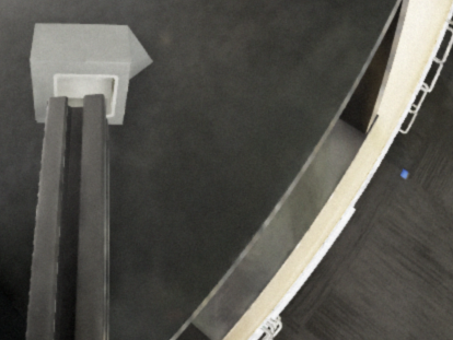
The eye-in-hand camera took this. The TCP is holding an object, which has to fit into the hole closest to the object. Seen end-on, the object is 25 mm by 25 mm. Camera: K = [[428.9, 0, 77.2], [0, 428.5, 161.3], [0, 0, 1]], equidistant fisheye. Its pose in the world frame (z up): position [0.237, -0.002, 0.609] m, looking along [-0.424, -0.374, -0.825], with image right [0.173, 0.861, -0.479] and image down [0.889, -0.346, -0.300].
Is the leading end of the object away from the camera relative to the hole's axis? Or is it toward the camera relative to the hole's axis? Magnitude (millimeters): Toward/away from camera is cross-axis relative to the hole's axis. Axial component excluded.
toward, 17.6 mm
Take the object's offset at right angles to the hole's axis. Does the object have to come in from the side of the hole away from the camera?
No
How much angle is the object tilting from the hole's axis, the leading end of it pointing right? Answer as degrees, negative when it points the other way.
+1
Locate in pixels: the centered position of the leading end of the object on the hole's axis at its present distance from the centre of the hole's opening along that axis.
(84, 137)
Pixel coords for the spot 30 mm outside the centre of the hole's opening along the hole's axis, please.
(84, 142)
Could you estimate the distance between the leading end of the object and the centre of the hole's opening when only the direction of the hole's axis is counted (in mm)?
27.4 mm
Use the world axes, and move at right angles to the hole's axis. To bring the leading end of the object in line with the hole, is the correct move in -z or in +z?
-z
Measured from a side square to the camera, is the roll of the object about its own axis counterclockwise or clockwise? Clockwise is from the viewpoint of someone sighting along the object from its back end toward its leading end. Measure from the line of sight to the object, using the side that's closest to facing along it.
counterclockwise
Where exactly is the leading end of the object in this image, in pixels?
(79, 114)
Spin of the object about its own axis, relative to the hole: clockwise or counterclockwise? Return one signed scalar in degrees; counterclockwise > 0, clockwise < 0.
+8
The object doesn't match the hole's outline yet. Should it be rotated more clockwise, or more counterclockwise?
It should be rotated more clockwise.
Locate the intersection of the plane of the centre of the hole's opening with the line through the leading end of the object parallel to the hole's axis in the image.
(80, 72)
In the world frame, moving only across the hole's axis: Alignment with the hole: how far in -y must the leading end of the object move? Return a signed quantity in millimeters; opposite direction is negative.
+6.5
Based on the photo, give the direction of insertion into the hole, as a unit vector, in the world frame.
[-0.97, 0.09, -0.22]
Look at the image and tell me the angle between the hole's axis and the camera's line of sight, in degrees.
47 deg
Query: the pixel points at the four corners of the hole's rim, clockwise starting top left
(56, 76), (115, 77), (111, 115), (58, 114)
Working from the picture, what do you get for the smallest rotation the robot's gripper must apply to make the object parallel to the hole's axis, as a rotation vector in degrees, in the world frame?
[0, 1, 1]
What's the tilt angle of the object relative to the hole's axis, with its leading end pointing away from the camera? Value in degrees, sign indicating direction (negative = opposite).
0
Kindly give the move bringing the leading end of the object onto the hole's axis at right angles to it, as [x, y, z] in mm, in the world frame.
[3.1, -6.5, -16.3]
